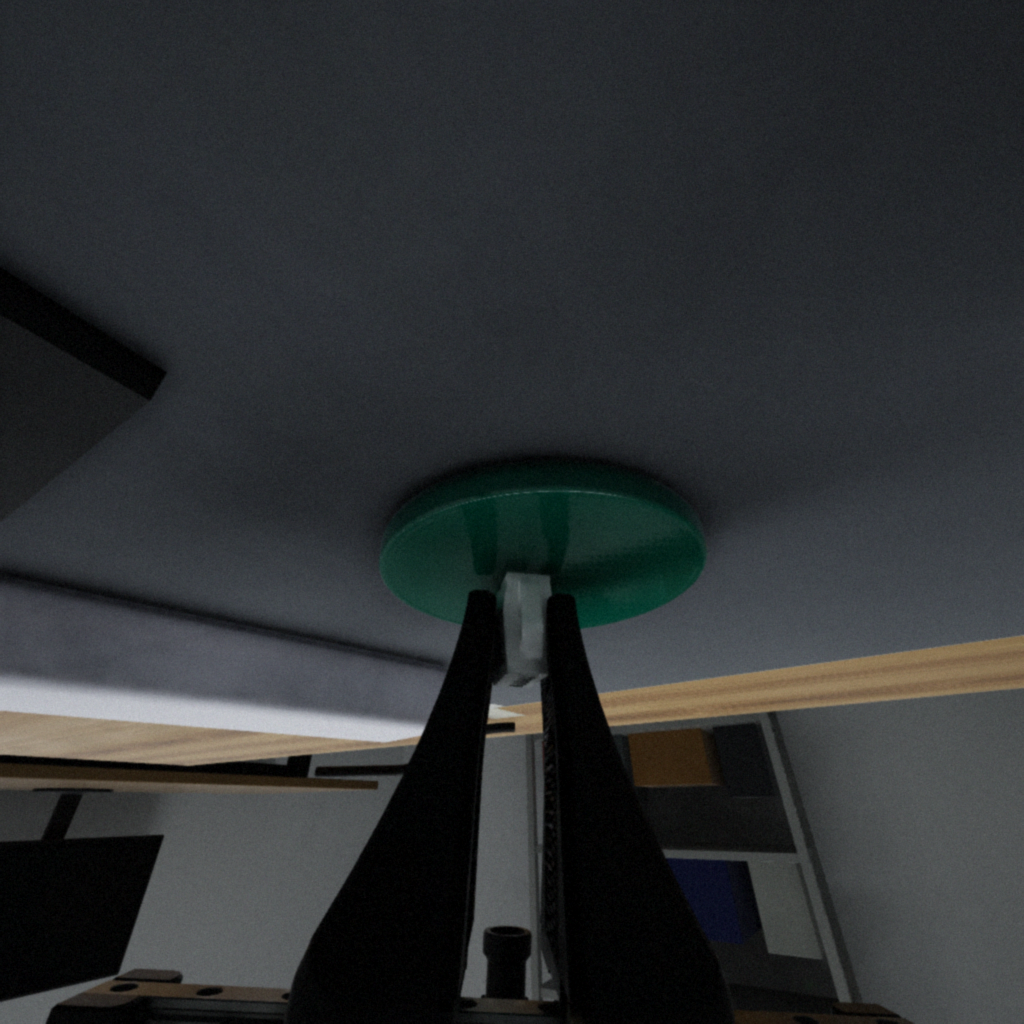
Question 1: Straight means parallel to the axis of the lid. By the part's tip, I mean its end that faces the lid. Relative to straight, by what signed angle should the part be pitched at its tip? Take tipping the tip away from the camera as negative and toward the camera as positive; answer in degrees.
-5°
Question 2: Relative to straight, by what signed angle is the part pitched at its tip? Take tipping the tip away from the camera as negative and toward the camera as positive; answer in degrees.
+5°
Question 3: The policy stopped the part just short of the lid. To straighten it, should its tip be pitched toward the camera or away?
Its tip should be pitched away from the camera.
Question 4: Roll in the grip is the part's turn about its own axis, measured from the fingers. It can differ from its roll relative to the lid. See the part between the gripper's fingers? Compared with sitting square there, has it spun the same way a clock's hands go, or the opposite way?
It has spun the same way as a clock's hands, by 9°.
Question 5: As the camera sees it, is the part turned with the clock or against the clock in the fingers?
with
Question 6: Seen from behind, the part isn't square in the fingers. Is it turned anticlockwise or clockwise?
clockwise
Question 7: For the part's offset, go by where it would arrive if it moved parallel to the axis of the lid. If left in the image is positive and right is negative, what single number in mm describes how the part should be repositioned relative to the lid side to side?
-5.8 mm
